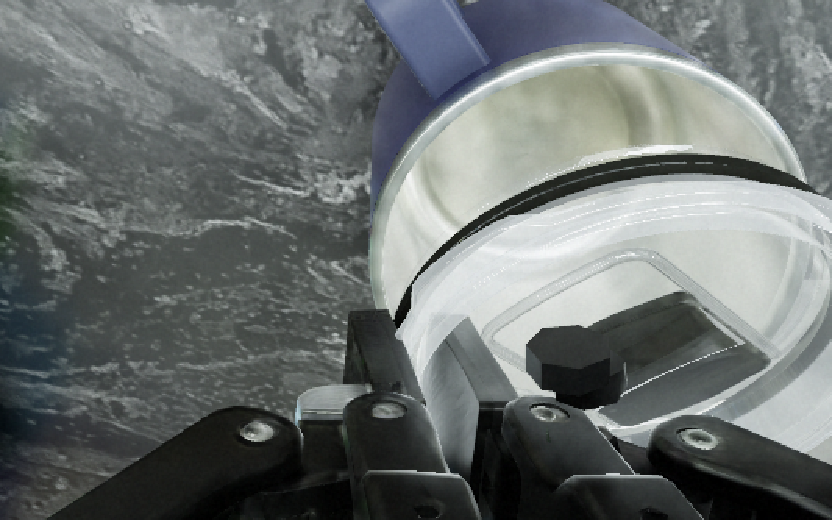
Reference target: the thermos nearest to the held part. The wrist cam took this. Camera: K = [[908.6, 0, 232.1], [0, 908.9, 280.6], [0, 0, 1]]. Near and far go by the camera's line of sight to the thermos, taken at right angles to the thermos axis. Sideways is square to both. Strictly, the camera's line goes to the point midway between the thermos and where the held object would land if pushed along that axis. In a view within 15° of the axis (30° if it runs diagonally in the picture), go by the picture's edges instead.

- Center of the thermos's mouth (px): (581, 262)
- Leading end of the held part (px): (599, 303)
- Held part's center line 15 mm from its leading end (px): (622, 363)
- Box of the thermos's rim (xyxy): [384, 64, 797, 425]
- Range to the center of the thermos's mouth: 20.7 cm
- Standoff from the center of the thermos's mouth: 18.5 mm
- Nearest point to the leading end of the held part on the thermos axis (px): (600, 300)
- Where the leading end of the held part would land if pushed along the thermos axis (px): (580, 265)

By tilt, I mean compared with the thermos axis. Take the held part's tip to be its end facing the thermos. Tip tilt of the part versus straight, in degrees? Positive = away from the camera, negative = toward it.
-21°
